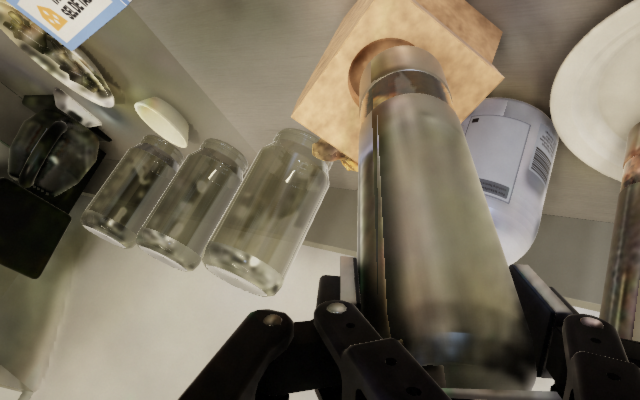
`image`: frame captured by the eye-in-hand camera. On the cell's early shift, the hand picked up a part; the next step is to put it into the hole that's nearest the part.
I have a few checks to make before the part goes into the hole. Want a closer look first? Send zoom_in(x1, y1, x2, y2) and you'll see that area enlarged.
zoom_in(180, 0, 540, 360)
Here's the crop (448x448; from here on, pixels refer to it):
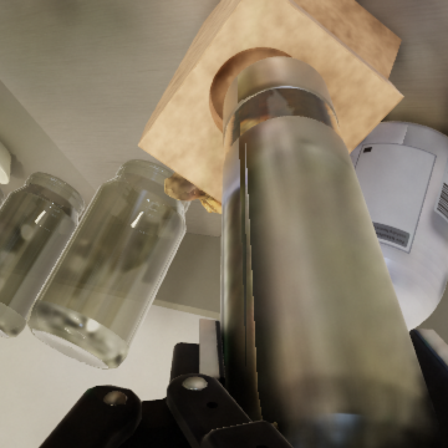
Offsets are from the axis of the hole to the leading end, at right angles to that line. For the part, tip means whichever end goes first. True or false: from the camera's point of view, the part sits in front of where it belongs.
True
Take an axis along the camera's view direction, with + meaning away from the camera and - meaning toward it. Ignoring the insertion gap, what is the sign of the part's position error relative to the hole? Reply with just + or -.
-
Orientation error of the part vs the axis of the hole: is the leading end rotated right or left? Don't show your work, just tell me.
Right
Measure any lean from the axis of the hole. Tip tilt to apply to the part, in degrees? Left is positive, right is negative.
+2°
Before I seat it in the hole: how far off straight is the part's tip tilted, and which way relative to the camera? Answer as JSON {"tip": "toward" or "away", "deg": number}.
{"tip": "toward", "deg": 8}
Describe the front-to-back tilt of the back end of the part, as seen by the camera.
Leaning away from the camera
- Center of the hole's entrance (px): (259, 99)
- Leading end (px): (275, 106)
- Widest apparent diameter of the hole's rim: 104 px
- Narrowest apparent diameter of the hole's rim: 98 px
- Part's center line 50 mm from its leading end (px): (282, 156)
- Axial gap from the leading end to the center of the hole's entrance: 27.3 mm
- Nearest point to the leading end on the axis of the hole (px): (261, 114)
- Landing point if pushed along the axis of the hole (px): (272, 92)
